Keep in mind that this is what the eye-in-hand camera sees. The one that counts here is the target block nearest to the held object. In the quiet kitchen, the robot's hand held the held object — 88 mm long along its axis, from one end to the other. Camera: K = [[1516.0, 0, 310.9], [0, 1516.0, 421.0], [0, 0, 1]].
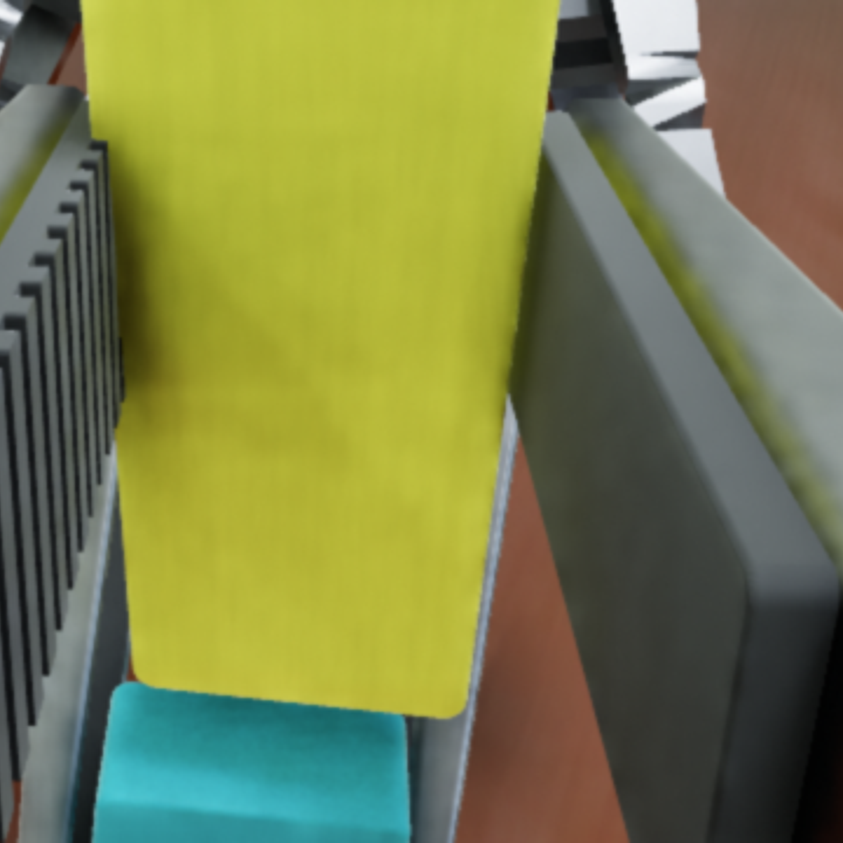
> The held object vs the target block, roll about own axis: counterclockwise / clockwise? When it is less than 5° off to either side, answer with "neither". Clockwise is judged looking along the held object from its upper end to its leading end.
clockwise

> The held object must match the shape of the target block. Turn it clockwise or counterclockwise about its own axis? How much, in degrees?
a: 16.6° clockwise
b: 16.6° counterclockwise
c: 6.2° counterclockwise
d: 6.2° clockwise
c

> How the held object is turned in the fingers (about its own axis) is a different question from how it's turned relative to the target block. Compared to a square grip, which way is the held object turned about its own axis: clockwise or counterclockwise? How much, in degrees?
6.2° clockwise

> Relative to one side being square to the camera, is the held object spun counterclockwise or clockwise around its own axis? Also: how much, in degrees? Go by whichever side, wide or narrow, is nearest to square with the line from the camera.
5.6° clockwise

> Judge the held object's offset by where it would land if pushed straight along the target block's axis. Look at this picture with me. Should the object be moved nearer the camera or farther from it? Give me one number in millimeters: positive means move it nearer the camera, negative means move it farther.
+2.7 mm

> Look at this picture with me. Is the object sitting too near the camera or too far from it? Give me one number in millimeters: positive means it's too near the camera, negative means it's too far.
-2.7 mm

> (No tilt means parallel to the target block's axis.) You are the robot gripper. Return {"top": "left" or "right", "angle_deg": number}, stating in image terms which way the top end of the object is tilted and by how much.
{"top": "left", "angle_deg": 6.7}

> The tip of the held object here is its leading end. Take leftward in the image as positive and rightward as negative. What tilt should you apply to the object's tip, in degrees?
6.7°

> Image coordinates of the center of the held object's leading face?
(306, 649)

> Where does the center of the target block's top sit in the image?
(258, 750)

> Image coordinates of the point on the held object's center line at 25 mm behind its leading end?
(312, 432)

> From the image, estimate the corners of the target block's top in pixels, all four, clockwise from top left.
(115, 675), (405, 704), (411, 831), (96, 801)

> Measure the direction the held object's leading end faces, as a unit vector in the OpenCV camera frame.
[-0.02, 0.77, 0.63]

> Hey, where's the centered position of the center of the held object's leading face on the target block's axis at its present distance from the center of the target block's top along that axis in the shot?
(274, 666)

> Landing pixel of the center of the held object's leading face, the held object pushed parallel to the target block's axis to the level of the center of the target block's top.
(289, 733)
